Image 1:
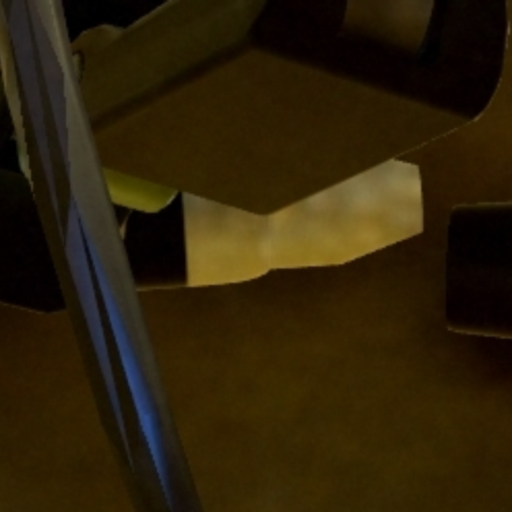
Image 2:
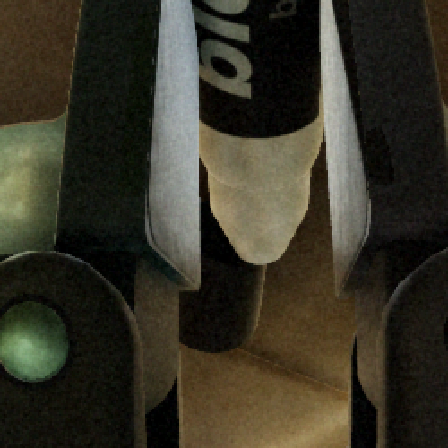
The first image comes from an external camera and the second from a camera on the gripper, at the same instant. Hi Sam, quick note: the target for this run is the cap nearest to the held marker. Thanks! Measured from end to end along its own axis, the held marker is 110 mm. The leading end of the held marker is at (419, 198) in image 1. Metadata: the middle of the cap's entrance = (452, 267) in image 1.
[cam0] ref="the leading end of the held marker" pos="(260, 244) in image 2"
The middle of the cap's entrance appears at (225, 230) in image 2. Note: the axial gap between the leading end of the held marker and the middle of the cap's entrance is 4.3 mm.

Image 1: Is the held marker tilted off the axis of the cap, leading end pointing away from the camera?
yes
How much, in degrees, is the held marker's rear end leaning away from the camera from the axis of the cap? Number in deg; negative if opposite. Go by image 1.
-8
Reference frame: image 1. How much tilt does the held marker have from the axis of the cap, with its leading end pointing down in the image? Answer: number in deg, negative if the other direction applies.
-6
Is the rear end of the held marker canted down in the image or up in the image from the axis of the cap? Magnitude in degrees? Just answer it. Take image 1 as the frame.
down, 6°
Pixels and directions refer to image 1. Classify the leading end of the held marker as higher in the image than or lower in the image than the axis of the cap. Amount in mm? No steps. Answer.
higher, 8 mm
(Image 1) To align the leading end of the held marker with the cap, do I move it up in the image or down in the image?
down
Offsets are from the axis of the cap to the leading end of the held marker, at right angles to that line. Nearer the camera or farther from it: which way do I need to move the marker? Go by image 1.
Farther from it.
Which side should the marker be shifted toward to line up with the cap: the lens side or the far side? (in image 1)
the far side
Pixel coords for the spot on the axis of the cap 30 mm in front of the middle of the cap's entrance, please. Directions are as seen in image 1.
(205, 258)
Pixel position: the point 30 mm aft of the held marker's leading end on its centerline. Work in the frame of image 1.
(170, 215)
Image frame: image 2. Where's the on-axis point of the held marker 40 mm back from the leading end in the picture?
(256, 16)
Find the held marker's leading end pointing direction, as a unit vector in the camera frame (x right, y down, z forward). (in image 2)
[0.03, 0.71, 0.70]
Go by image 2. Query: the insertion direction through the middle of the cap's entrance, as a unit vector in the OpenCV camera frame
[-0.14, 0.72, 0.68]
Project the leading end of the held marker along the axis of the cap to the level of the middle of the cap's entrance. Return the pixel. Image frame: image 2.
(255, 262)
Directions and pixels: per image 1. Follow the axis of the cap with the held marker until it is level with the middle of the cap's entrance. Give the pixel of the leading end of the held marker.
(455, 200)
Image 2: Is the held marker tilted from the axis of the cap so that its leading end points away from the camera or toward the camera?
away
